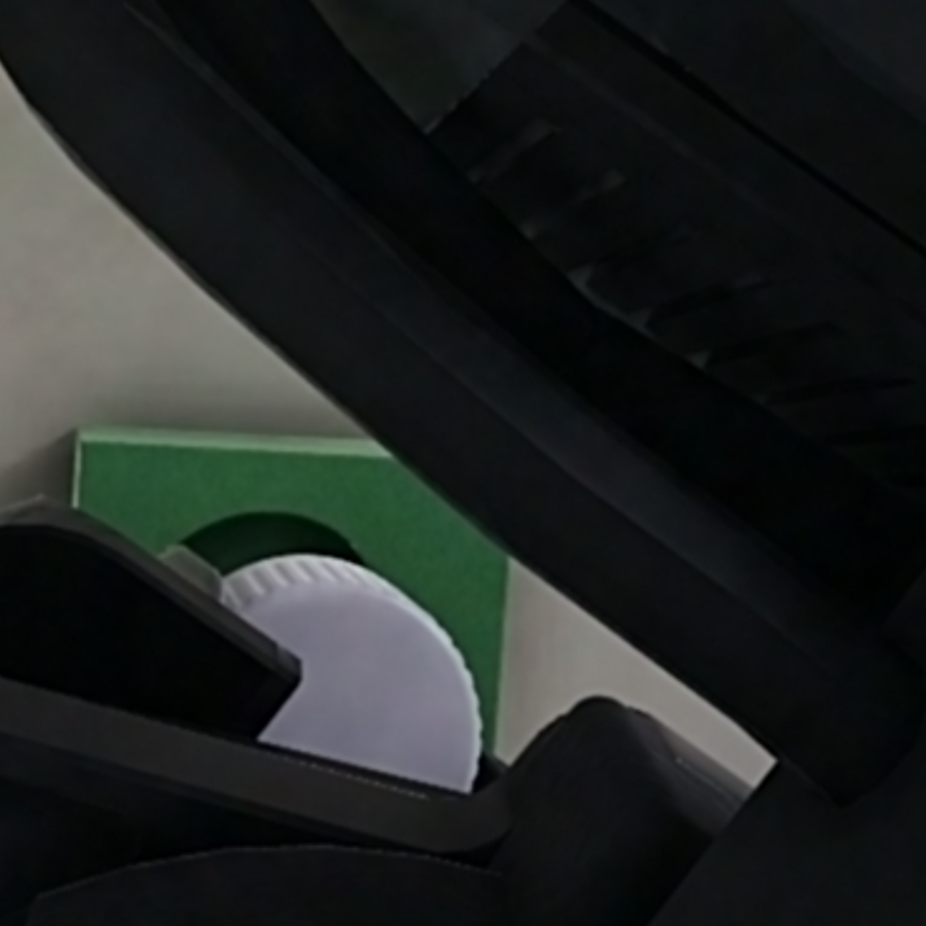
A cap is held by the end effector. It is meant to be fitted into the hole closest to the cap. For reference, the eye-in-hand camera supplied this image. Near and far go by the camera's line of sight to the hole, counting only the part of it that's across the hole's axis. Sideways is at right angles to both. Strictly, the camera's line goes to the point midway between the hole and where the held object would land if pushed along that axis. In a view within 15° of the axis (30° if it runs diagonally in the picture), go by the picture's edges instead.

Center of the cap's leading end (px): (298, 702)
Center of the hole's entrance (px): (263, 646)
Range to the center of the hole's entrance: 20.1 cm
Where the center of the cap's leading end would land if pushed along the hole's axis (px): (265, 648)
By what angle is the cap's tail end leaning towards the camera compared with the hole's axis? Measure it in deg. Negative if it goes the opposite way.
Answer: +2
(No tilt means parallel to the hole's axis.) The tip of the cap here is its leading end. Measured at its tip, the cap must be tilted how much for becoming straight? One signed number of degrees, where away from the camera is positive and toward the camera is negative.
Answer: -2°
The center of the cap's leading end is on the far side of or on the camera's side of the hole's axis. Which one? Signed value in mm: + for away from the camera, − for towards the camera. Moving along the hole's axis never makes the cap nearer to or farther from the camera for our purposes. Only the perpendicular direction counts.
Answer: +0.4
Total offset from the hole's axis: 0.4 mm
